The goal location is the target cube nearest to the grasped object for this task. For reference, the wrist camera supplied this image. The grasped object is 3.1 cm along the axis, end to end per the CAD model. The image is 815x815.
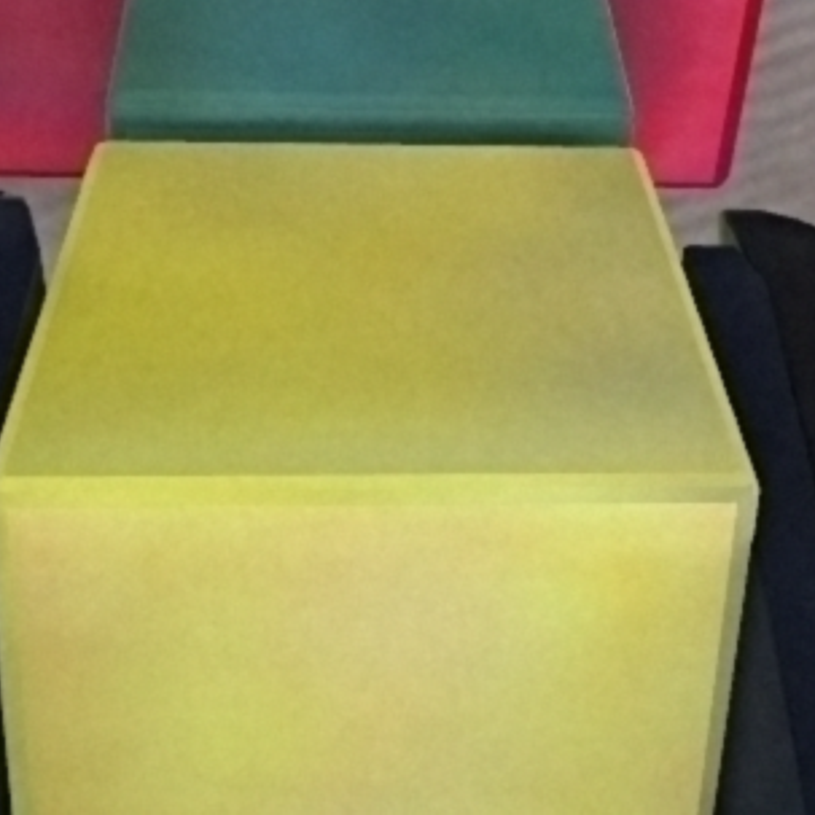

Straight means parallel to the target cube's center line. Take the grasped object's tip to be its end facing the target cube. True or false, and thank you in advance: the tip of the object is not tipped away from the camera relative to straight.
False
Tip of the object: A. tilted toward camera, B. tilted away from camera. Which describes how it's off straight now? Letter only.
B
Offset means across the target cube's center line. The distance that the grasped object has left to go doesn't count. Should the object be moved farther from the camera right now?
Yes
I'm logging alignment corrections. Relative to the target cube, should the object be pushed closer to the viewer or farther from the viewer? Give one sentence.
It should be pushed farther from the viewer.
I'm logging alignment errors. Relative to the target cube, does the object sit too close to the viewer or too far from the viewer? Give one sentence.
It sits too close to the viewer.
